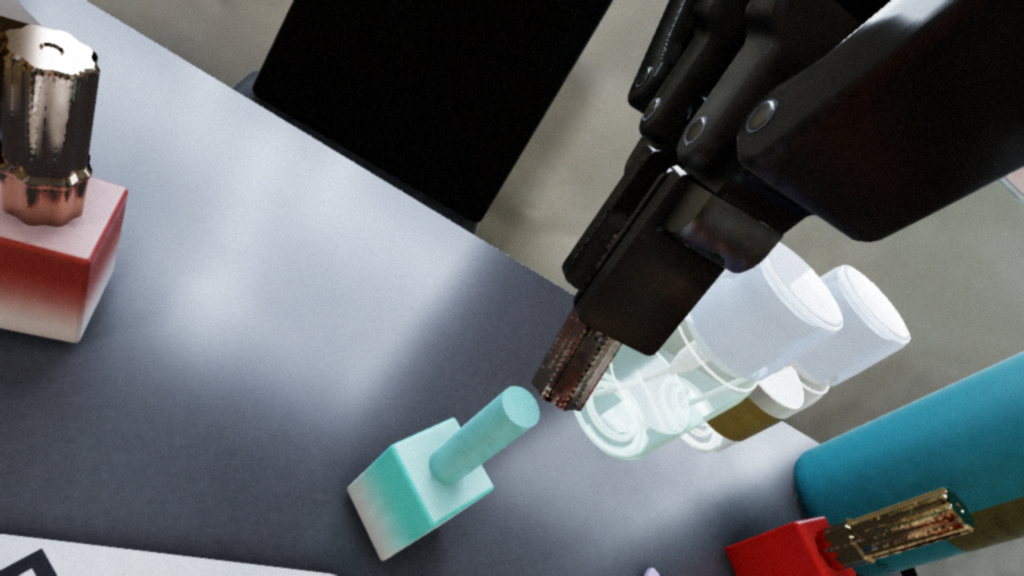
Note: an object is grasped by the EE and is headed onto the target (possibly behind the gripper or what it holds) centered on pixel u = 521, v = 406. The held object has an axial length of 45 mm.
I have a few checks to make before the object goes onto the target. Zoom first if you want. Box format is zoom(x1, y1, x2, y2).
zoom(460, 290, 640, 470)
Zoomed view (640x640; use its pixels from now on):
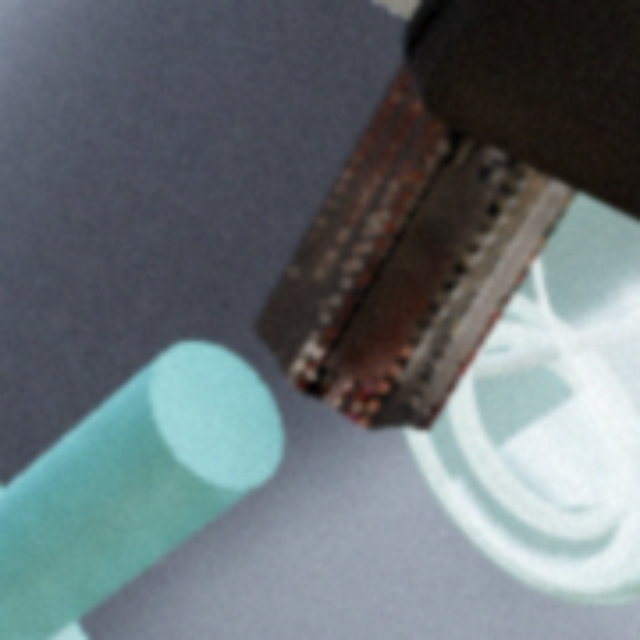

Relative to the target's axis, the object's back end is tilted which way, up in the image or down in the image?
up

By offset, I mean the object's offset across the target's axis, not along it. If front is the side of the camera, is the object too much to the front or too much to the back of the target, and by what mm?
Too much to the back, 6 mm.

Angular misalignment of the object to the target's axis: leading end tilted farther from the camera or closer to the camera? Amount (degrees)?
closer, 10°

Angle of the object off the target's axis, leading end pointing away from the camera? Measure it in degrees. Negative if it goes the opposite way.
-10

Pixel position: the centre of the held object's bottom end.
[348, 359]

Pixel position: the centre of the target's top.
[217, 413]

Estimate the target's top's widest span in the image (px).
162 px

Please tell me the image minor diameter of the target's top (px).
112 px

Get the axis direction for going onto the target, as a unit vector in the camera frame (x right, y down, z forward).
[-0.55, 0.58, 0.60]

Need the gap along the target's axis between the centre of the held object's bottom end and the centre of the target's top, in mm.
8 mm

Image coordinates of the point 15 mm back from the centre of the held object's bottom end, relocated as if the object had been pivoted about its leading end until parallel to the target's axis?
[480, 258]

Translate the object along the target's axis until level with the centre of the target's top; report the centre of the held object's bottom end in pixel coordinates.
[283, 410]

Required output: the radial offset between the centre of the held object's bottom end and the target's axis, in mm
6 mm
